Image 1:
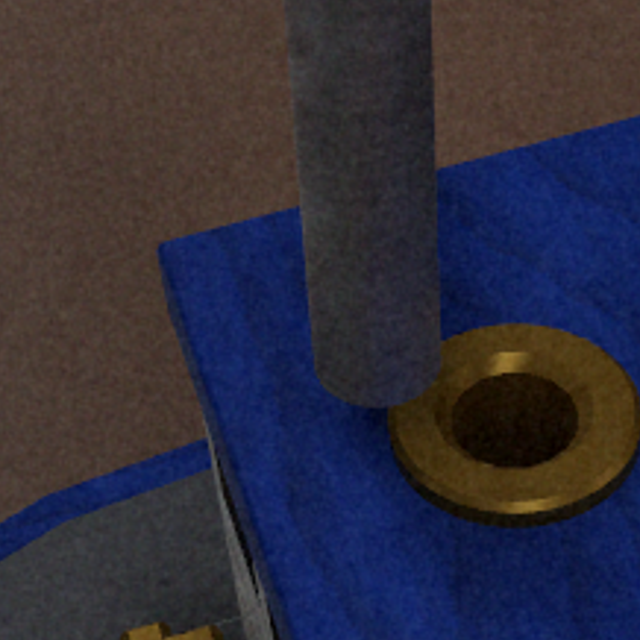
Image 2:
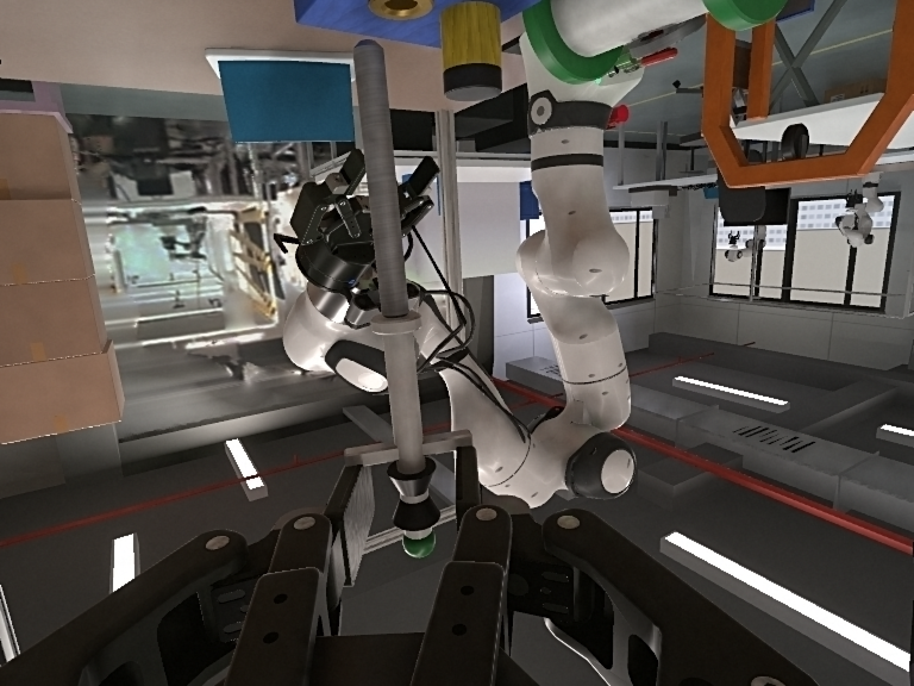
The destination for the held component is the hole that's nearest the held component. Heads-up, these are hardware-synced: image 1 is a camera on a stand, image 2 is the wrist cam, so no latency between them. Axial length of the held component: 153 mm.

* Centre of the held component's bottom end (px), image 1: [378, 379]
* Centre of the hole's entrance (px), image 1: [513, 409]
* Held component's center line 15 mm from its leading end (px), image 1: [368, 204]
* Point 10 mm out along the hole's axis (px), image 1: [507, 303]
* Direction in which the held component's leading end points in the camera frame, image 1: [0.09, 0.76, 0.65]
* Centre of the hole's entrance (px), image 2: [401, 7]
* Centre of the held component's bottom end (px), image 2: [367, 42]
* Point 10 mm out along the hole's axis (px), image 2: [404, 49]
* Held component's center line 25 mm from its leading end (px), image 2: [378, 145]
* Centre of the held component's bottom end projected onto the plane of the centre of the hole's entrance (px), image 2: [364, 4]
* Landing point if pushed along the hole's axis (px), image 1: [388, 471]
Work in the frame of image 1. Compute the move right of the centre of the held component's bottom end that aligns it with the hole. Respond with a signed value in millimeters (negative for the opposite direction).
8.6
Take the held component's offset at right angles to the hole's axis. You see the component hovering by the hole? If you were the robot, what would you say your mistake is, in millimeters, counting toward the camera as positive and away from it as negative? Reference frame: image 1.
+4.7 mm
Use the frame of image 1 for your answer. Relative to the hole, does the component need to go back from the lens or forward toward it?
Back from the lens, 4.7 mm.
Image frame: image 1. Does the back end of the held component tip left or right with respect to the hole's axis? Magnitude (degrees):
2° right
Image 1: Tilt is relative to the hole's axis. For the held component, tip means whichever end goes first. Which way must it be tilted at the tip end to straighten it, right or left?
right
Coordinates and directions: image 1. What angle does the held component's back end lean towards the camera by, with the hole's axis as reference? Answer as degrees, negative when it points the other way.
0
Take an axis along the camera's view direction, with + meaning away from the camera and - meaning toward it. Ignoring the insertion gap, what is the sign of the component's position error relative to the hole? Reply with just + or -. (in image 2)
-
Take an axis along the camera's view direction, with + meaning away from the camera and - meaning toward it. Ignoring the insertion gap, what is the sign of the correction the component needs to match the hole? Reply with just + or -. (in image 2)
+
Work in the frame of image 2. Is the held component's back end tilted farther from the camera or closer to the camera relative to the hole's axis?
Farther
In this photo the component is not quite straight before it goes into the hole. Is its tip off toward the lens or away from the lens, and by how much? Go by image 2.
Toward the lens, 2°
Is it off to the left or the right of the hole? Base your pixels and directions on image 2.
left
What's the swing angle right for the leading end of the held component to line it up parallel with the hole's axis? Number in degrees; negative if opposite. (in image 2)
1
